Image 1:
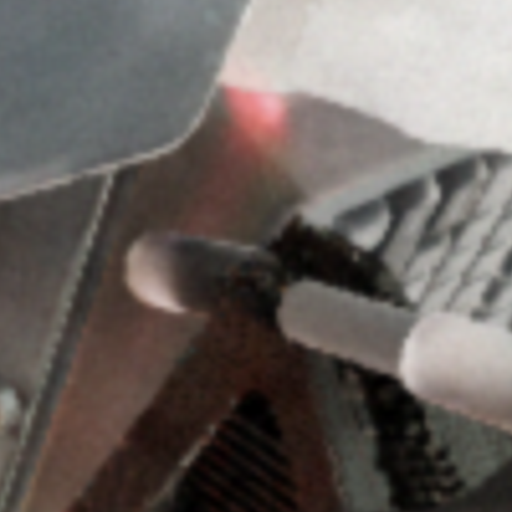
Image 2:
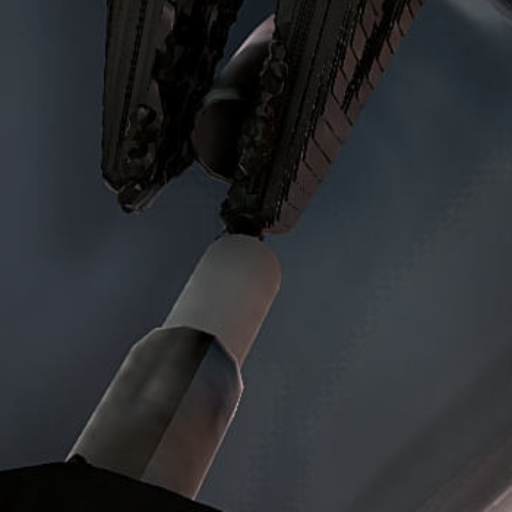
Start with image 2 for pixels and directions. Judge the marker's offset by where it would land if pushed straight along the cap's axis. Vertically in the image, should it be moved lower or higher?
Higher

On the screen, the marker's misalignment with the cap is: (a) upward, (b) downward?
(b) downward

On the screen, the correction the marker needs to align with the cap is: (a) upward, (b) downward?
(a) upward

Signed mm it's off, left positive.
-5 mm

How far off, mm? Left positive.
-5 mm

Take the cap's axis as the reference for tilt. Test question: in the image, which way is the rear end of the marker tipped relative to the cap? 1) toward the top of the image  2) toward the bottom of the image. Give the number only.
1

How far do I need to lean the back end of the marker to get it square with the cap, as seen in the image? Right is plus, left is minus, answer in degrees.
-4°
